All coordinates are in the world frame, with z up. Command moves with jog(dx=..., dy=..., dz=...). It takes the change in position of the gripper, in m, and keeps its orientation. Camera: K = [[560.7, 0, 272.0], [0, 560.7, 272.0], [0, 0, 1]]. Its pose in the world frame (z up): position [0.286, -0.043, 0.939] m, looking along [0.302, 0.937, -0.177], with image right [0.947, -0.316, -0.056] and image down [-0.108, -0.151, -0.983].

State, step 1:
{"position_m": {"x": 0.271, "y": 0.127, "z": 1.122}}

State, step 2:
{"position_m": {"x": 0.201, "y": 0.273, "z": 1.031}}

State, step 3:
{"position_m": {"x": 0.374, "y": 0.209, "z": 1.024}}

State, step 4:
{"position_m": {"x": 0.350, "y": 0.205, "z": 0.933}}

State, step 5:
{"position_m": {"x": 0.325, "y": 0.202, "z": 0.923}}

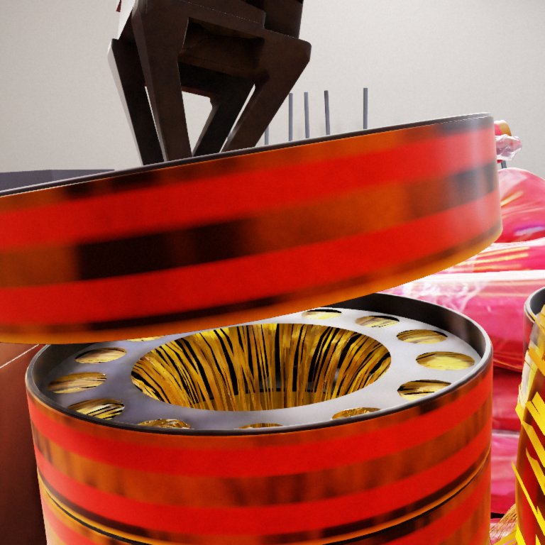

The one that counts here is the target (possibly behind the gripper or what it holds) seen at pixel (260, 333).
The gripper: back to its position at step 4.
jog(dx=0.025, dy=0.003, dz=0.010)
